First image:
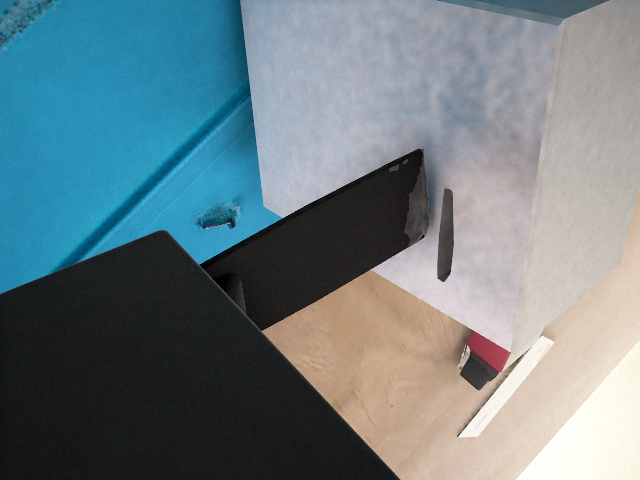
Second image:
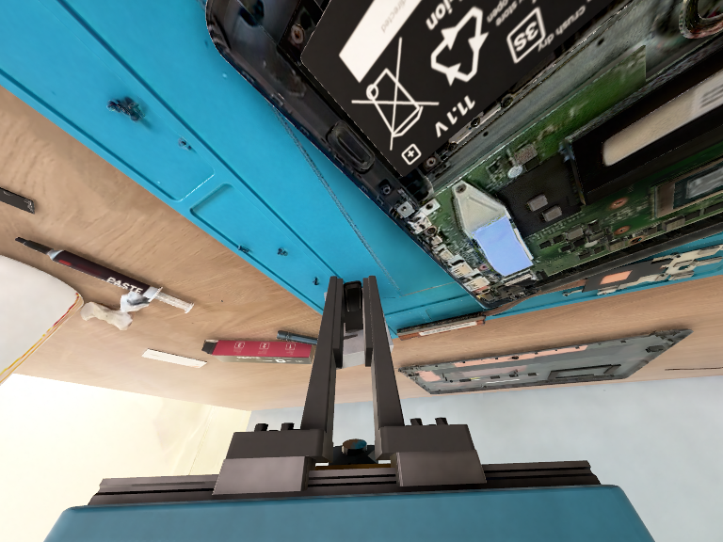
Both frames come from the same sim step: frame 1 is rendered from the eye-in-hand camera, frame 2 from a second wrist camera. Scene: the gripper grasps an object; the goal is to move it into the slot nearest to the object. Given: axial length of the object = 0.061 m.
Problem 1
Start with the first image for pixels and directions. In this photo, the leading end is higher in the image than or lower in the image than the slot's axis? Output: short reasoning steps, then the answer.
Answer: Leading end at [428, 193], slot at [446, 237]
Gap along the axis ≈ 0.7 mm
Pushed straight in, it lands at [431, 191]
Its miss has a component of 47.5 px up in the image
Scale that way ≈ 7.15 px/mm
Offset = 47.5 / 7.15 = 6.6 mm
Final answer: Higher
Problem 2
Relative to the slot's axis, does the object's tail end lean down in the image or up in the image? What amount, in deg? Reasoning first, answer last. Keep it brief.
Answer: Leading end at [428, 193]
30 mm back along its center line: [253, 290]
If it were straight, that would be at [255, 288]
The difference has a component of 0.3 px down in the image
At about 8.68 px/mm, that's 0.3 / 8.68 = 0.0 mm
Its tail end leans asin(0.0 / 30) = 0° that way
Final answer: 0°
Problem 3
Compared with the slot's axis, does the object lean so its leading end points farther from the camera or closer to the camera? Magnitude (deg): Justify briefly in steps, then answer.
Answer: If it were straight, the object would be seen about 48° from end-on
It's seen about 49° from end-on
Its tail end leans 49 - 48 = 1° farther from the camera, so its leading end points closer to the camera
Final answer: 1° closer
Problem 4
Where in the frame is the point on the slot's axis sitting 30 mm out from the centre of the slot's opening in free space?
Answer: [281, 340]
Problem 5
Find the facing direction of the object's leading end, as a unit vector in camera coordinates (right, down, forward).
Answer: [0.76, -0.41, 0.51]
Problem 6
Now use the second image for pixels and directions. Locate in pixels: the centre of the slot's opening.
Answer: [347, 337]
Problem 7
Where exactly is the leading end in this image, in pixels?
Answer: [355, 331]
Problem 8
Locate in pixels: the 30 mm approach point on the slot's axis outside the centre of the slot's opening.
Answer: [346, 318]
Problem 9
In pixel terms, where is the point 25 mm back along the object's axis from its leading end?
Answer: [354, 315]
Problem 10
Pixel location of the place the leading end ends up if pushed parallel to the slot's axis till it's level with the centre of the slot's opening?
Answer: [355, 332]
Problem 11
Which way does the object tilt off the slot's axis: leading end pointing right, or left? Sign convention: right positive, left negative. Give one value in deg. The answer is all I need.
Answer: 1
